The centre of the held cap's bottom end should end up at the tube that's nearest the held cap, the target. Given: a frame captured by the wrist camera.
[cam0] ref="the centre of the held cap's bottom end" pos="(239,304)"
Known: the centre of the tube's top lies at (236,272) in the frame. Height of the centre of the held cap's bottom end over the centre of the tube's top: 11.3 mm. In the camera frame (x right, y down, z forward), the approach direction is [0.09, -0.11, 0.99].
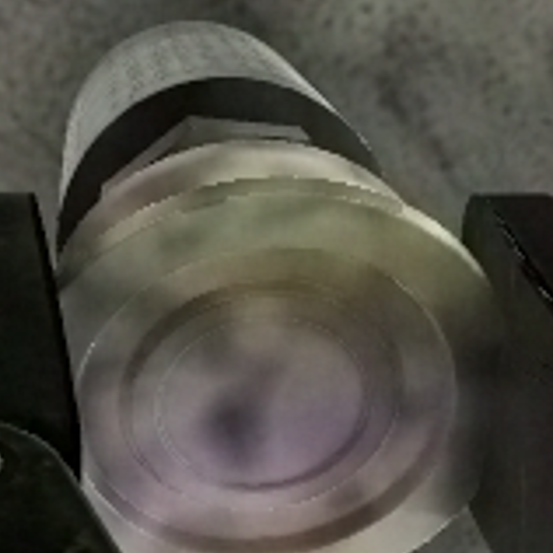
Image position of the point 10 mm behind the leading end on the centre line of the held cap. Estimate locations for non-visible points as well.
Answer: (258,385)

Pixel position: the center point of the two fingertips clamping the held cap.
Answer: (234,308)

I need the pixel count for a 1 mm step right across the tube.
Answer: 12.8

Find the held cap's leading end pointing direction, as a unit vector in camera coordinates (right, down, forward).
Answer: [0.01, -0.51, 0.86]

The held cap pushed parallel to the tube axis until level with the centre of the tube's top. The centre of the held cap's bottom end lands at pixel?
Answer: (230,278)

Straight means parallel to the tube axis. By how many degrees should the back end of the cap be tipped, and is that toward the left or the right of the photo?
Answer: 4.4°, toward the left.

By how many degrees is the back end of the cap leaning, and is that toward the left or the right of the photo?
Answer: 4.4°, toward the right.

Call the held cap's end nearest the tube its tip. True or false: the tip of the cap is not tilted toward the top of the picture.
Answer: False
